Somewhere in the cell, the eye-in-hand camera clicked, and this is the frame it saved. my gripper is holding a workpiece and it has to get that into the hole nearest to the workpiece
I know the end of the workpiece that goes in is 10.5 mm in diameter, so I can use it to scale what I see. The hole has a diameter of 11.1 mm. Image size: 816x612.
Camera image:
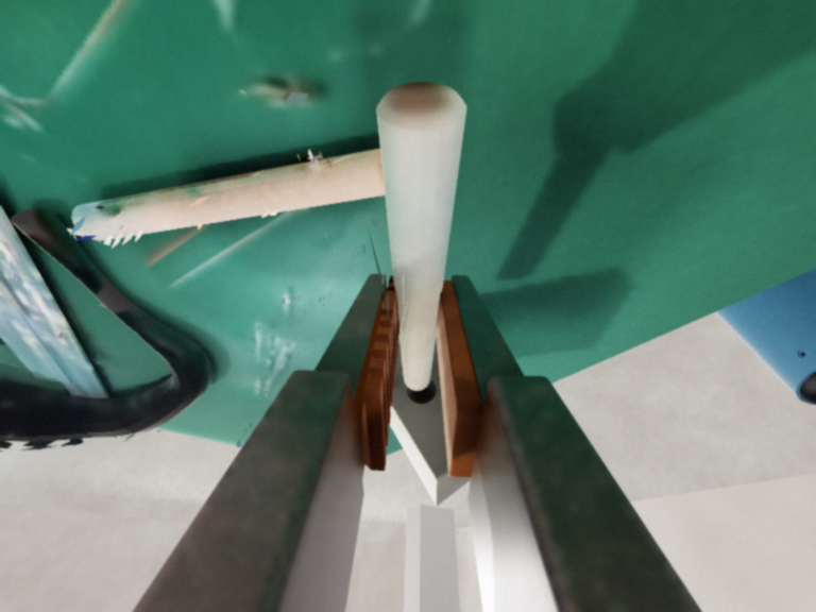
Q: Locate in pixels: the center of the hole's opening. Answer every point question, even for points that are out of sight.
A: [421, 390]
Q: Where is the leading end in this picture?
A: [416, 378]
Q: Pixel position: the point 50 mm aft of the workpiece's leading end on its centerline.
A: [418, 312]
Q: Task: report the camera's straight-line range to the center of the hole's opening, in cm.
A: 12.7 cm
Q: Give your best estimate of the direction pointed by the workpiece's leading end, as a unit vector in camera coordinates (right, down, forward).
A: [0.02, 0.54, 0.84]
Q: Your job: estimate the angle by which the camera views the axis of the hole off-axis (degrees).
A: 28°
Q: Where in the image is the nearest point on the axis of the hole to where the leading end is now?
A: [420, 378]
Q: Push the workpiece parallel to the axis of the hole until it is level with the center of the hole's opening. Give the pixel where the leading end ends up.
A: [417, 389]
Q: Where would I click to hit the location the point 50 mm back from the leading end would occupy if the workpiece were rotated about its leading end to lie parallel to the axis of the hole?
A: [408, 283]
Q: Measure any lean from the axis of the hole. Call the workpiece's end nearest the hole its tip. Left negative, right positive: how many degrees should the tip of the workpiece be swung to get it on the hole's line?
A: 2°
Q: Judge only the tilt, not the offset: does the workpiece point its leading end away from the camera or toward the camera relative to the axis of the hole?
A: away
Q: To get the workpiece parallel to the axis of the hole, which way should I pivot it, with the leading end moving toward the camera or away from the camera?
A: toward
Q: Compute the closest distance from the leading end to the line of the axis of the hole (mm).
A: 1.6 mm
